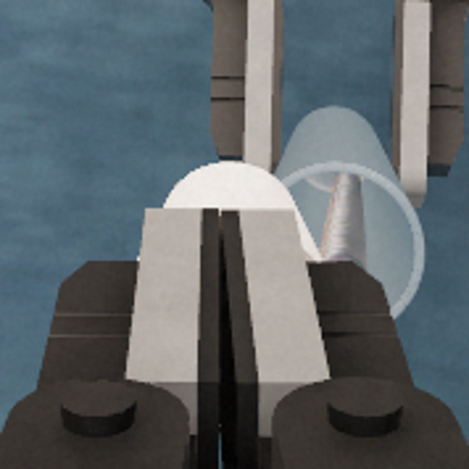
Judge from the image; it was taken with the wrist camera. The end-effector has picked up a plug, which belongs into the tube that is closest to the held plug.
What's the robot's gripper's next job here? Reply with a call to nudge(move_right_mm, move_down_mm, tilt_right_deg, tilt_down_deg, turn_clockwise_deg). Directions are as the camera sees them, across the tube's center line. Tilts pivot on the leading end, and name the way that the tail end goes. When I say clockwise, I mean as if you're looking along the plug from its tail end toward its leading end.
nudge(11.7, 4.8, -3, -15, 0)
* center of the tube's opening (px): (336, 251)
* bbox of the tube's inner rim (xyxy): [260, 172, 413, 330]
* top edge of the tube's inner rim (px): (336, 172)
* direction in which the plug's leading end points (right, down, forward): [0.02, -0.16, 0.99]
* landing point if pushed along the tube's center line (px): (239, 210)
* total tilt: 15 degrees
